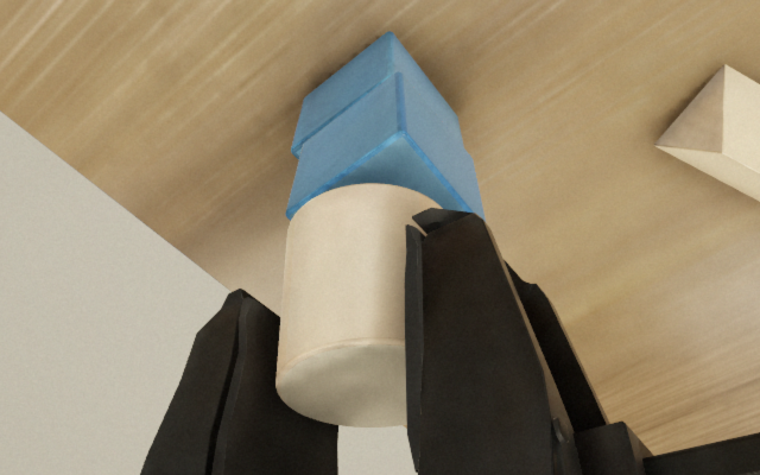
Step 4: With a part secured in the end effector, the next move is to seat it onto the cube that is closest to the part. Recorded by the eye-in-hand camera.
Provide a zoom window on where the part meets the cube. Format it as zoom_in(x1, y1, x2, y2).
zoom_in(150, 35, 590, 475)
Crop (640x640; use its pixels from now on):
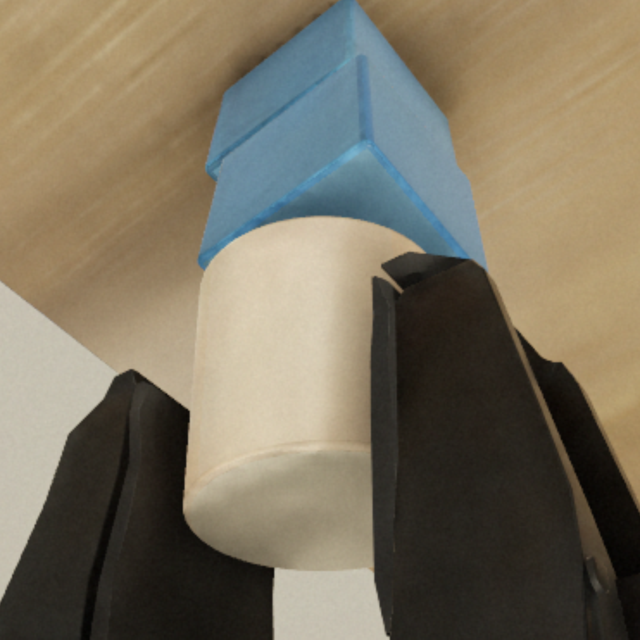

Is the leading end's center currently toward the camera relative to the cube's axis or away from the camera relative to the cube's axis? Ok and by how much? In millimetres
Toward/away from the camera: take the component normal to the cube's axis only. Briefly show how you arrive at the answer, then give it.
Leading end at (321, 296), cube at (345, 276)
Gap along the axis ≈ 7.7 mm
Pushed straight on, it lands at (322, 260)
Its miss has a component of 15.2 px toward the camera
Scale that way ≈ 6.3 px/mm
Offset = 15.2 / 6.3 = 2.4 mm
=> toward, 2.4 mm

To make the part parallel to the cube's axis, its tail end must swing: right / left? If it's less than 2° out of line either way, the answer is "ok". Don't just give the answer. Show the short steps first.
Leading end at (321, 296)
20 mm back along its center line: (324, 440)
If it were straight, that would be at (316, 411)
The difference has a component of 8.6 px right
At about 9.41 px/mm, that's 8.6 / 9.41 = 0.9 mm
Its tail end leans asin(0.9 / 20) = 3° that way, so its leading end points left
=> left

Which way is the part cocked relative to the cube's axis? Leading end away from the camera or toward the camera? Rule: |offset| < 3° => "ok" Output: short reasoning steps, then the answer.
If it were straight, the part would be seen about 37° from end-on
It's seen about 51° from end-on
Its tail end leans 51 - 37 = 14° away from the camera, so its leading end points toward the camera
=> toward
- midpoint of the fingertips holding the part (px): (321, 365)
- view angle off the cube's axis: 36°
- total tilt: 14°
